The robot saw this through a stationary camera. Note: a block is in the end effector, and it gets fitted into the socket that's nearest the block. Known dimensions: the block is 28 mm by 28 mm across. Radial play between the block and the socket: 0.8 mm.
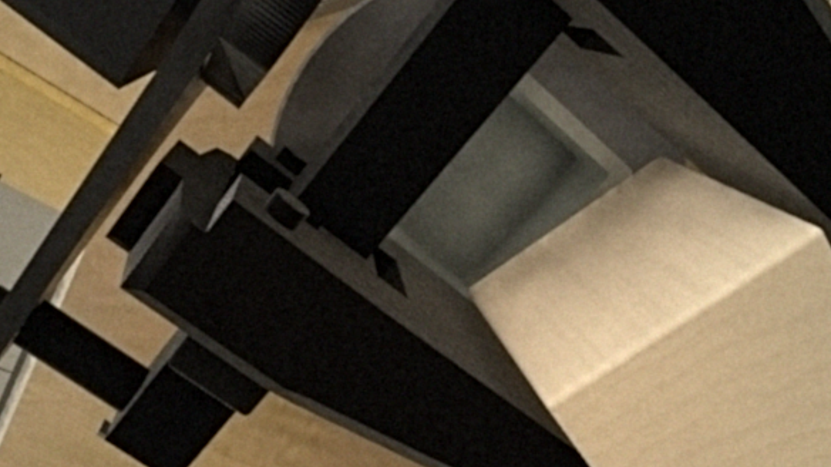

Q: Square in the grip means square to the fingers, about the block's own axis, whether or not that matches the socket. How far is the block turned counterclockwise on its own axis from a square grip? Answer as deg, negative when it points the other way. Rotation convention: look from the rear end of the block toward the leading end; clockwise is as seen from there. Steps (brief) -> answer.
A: Across its leading end, its midline runs from (520, 364) to (709, 240)
Square in the fingers, that would run from (537, 381) to (693, 220)
So it's rolled about 15° clockwise
=> -15
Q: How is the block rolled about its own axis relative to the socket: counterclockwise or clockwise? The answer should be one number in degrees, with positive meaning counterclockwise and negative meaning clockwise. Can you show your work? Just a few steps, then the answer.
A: Across its leading end, its midline runs from (520, 364) to (709, 240)
Matched to the socket, that would run from (534, 379) to (696, 222)
So it's rolled about 13° clockwise
=> -13
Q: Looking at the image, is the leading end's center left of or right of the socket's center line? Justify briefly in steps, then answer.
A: Leading end at (612, 304), socket at (474, 185)
Gap along the axis ≈ 25.2 mm
Pushed straight in, it lands at (559, 251)
Its miss has a component of 90.8 px right
Scale that way ≈ 6.39 px/mm
Offset = 90.8 / 6.39 = 14.2 mm
=> right
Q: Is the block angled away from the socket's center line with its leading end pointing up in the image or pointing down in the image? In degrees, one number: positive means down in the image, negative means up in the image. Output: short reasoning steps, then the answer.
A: Leading end at (612, 304)
20 mm back along its center line: (697, 381)
If it were straight, that would be at (677, 367)
The difference has a component of 14.2 px down in the image
At about 8.9 px/mm, that's 14.2 / 8.9 = 1.6 mm
Its rear end leans asin(1.6 / 20) = 5° that way, so its leading end points up in the image
=> -5
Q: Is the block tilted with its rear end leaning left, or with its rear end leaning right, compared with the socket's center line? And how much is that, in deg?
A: right, 7°
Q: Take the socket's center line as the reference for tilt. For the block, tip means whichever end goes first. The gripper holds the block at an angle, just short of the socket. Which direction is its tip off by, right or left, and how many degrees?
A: Left, 7 degrees
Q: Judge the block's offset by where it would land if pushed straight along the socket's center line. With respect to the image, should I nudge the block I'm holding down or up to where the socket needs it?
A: up
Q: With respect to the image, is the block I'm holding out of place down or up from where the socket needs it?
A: down
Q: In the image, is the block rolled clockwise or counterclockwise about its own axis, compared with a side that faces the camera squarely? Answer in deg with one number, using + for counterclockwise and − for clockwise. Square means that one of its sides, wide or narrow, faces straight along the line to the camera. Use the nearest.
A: -12
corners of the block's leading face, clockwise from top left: (464, 288), (660, 152), (753, 318), (571, 434)
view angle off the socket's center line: 14°
